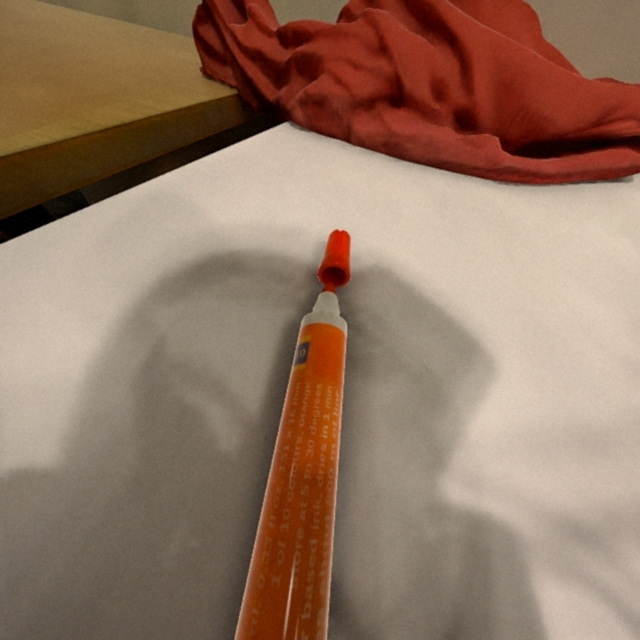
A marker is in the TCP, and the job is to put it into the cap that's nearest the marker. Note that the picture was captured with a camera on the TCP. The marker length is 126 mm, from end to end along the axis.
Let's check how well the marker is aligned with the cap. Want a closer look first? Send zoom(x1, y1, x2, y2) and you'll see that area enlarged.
zoom(280, 240, 380, 340)
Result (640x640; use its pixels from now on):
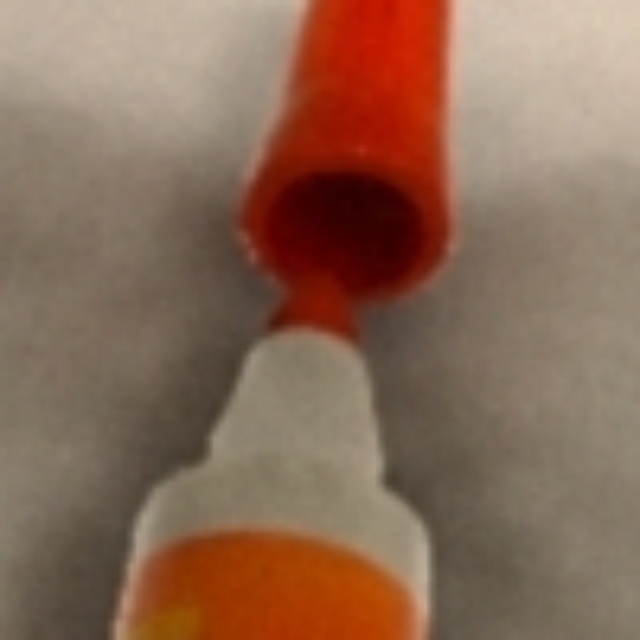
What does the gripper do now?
It's lined up and straight, so guide it straight in.
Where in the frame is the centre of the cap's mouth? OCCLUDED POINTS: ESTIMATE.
[345, 234]
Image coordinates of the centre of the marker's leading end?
[321, 273]
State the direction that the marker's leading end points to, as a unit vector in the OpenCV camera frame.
[0.12, -0.80, 0.59]
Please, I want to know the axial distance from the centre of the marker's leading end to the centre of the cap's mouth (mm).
6 mm
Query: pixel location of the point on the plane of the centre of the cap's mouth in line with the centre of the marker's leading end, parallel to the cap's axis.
[330, 215]
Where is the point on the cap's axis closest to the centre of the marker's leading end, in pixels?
[336, 292]
